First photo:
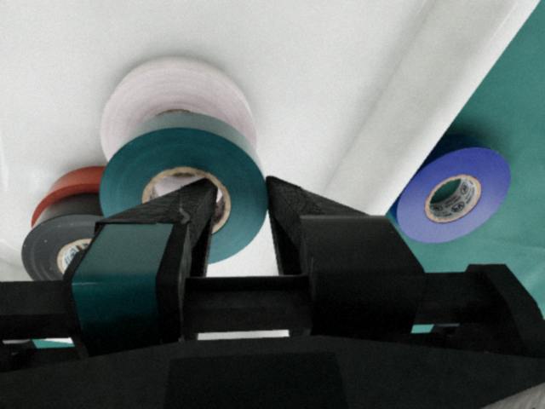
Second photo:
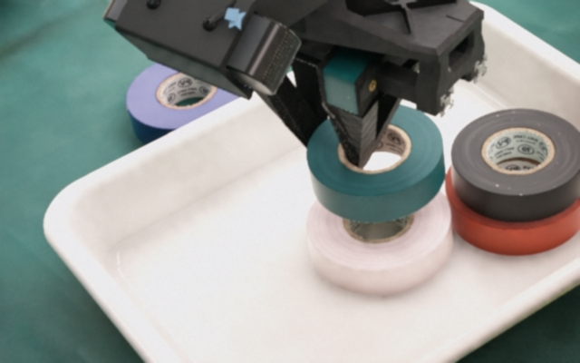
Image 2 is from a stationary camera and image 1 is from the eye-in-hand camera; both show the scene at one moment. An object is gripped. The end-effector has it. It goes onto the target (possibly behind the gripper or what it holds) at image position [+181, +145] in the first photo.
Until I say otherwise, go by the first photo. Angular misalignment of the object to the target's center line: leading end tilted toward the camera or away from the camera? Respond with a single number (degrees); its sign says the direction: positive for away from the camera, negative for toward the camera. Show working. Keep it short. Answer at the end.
If it were straight, the object would be seen about 33° from end-on
It's seen about 30° from end-on
Its rear end leans 33 - 30 = 3° toward the camera, so its leading end points away from the camera
Final answer: 3

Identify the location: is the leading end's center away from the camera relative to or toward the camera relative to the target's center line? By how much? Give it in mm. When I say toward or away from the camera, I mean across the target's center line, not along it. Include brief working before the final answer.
The first photo: leading end at (190, 184), target at (181, 145)
The second photo: leading end at (377, 174), target at (378, 217)
Let g be the gap along the axis, d the offset away from the first photo's camera, and s the offset to the right in the first photo
s ≈ 6.4 mm
In the first photo it looks 16.9 mm out along the axis: 0.45 g + 0.89 d - 0.03 s = 16.9
In the second photo it looks 22.2 mm out along the axis: 0.73 g + 0.45 d + 0.52 s = 22.2
Solving: g = 20.4 mm, d = 8.9 mm
Final answer: away, 8.9 mm

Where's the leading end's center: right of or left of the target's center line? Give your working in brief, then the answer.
Leading end at (190, 184), target at (181, 145)
Gap along the axis ≈ 20.4 mm
Pushed straight on, it lands at (192, 163)
Its miss has a component of 13.0 px right
Scale that way ≈ 2.02 px/mm
Offset = 13.0 / 2.02 = 6.4 mm
Final answer: right
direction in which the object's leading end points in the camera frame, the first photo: [-0.13, -0.55, 0.83]
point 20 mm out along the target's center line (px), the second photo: (374, 189)
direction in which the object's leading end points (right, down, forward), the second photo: [0.14, 0.71, 0.68]
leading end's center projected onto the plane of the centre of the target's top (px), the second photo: (381, 203)

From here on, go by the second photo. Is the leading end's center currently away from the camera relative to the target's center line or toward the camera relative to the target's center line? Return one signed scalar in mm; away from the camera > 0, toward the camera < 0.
10.7
